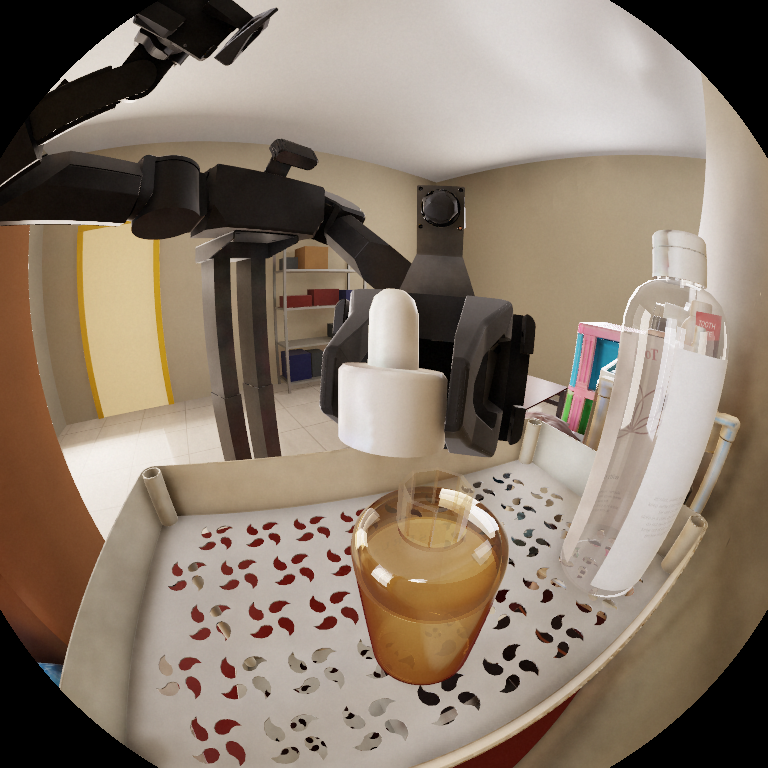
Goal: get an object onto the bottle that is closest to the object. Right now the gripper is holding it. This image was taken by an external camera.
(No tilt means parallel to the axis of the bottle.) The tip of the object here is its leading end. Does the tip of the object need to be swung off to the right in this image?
Yes.

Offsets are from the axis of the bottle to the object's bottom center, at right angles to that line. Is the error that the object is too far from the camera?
No

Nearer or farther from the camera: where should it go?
farther

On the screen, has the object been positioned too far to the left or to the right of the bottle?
It has been positioned too far to the left.

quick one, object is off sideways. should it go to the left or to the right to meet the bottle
to the right

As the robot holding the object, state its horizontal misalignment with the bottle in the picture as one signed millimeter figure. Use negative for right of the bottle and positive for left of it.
+12 mm

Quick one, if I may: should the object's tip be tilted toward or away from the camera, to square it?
Away

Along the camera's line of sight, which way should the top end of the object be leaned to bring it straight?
Toward the camera
